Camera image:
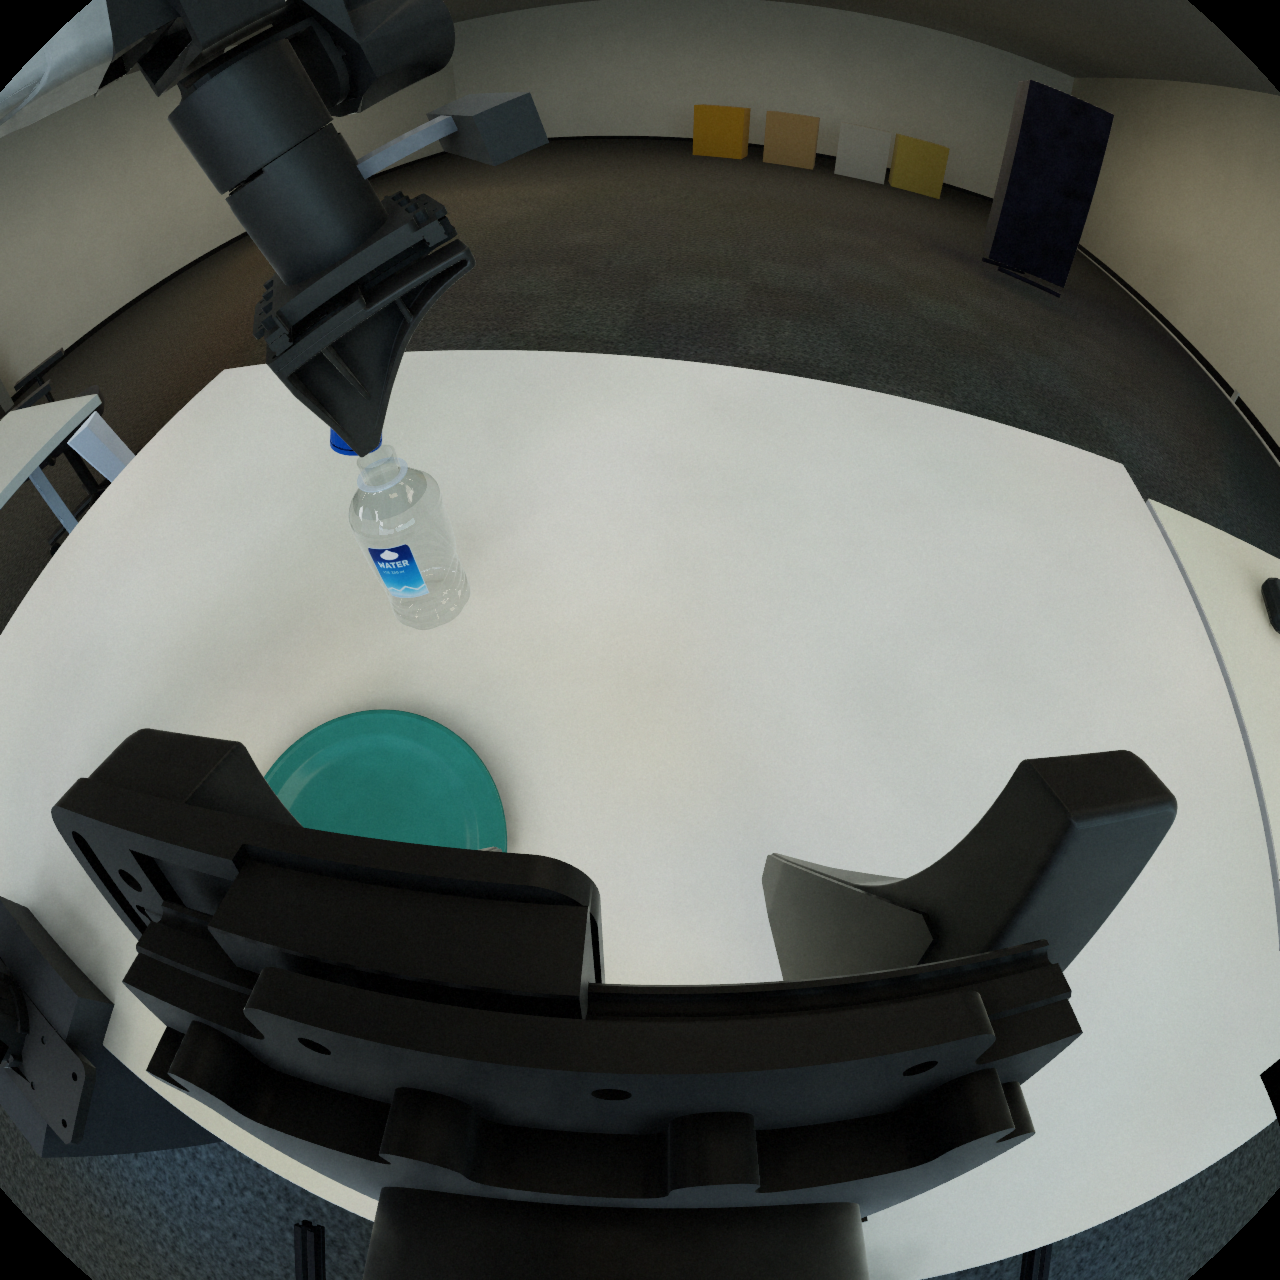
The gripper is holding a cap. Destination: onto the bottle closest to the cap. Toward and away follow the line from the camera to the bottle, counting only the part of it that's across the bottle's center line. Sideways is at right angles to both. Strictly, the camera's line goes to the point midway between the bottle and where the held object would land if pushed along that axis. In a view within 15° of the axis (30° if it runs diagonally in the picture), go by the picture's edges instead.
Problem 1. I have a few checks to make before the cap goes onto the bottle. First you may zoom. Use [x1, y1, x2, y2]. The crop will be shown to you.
[330, 410, 430, 510]
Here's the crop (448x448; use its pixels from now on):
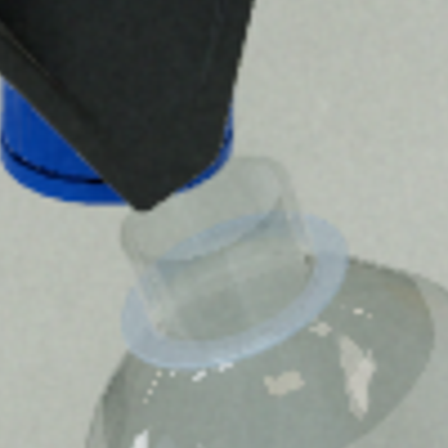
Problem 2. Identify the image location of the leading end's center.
(116,146)
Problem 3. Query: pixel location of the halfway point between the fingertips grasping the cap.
(160,113)
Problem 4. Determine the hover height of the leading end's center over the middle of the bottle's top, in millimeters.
13.6 mm
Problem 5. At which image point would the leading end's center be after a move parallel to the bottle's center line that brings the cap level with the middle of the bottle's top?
(148,231)
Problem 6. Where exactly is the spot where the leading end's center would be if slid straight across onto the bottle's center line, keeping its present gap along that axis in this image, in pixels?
(173,124)
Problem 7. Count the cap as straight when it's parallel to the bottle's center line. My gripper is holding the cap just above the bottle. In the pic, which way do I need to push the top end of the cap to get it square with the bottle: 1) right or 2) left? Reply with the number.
2
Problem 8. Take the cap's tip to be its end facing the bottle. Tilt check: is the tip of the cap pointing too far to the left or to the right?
left
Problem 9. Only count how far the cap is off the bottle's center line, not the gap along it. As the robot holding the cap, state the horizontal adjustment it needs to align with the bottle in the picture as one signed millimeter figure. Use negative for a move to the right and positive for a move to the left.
-7.8 mm
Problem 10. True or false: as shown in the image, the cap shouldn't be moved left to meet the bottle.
True
